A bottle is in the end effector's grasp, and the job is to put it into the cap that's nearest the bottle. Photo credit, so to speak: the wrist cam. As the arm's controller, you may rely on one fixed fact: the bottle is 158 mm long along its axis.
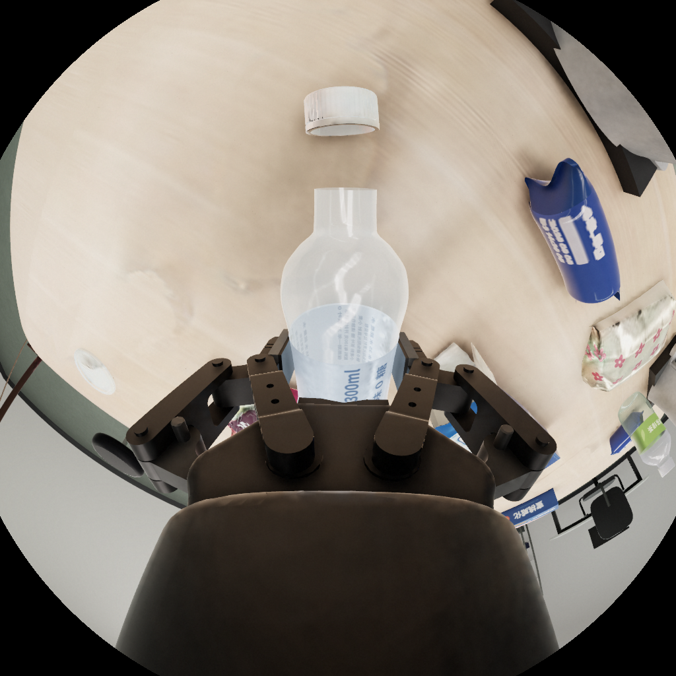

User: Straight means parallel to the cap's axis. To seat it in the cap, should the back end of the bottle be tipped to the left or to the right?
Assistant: right

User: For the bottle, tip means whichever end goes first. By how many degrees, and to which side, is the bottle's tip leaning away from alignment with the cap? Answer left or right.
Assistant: 3 degrees, right

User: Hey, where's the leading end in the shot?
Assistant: [345, 188]

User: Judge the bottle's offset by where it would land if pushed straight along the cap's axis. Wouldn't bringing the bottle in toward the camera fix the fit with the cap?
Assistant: No

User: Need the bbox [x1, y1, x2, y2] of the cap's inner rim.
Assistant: [310, 124, 374, 135]

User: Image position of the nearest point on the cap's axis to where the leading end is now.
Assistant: [346, 187]

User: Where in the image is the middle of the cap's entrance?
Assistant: [342, 130]

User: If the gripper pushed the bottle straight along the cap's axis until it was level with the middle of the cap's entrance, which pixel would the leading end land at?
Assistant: [341, 126]

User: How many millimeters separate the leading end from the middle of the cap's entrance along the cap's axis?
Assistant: 26.9 mm

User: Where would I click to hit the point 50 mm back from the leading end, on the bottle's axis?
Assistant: [344, 295]

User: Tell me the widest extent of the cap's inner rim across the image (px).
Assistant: 64 px

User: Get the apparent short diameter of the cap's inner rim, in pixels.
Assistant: 11 px

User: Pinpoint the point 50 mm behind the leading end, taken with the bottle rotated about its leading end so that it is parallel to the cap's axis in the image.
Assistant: [350, 295]
